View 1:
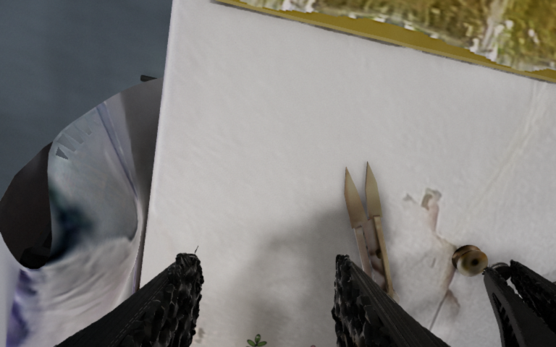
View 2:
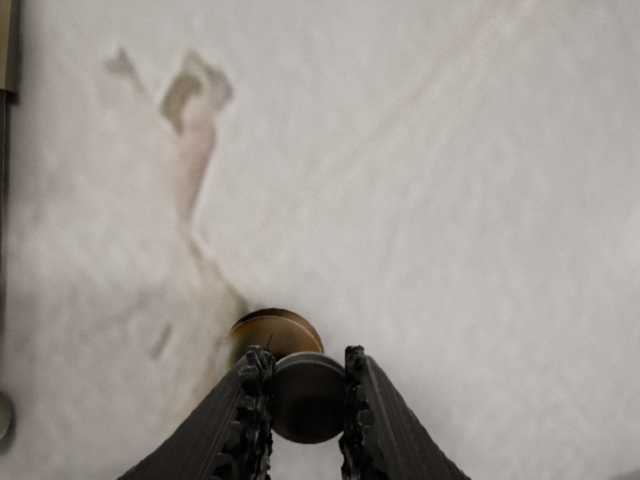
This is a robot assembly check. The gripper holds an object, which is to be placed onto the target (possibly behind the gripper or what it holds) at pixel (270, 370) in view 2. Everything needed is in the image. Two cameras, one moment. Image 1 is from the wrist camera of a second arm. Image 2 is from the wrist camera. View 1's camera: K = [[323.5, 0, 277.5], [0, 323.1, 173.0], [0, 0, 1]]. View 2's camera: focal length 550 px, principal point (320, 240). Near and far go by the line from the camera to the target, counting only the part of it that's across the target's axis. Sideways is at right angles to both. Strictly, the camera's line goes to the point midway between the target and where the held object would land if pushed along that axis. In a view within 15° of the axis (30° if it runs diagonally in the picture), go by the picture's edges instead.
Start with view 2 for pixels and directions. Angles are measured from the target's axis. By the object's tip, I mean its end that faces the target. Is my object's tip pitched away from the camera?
No.
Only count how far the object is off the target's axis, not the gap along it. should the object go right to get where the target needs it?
no
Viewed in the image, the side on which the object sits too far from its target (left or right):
Right
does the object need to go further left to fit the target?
yes
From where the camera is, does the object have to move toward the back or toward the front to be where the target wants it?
back
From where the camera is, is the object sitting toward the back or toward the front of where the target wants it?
front
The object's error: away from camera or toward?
Toward the camera.
